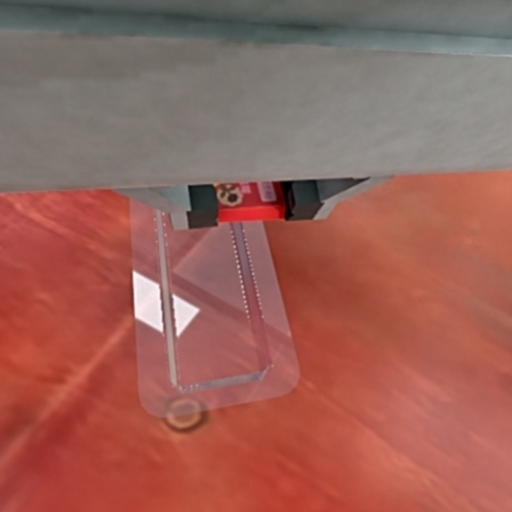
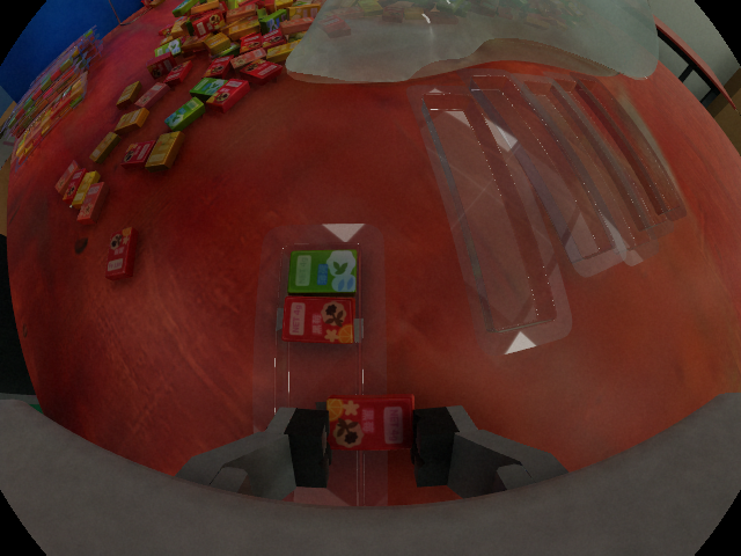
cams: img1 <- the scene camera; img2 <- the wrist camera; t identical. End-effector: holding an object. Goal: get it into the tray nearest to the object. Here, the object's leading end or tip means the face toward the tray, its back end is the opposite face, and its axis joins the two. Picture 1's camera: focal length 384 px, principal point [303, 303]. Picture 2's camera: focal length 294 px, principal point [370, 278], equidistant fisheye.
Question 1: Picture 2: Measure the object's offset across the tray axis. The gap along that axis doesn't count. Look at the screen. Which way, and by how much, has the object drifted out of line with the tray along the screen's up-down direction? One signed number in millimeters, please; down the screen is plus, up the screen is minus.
-1.3 mm
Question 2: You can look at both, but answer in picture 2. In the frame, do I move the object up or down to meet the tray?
down
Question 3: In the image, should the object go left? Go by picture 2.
Yes
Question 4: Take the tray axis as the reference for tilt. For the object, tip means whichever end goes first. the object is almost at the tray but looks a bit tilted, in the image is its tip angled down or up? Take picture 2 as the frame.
its tip is angled up.
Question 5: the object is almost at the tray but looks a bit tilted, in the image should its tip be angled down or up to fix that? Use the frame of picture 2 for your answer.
its tip should be angled down.
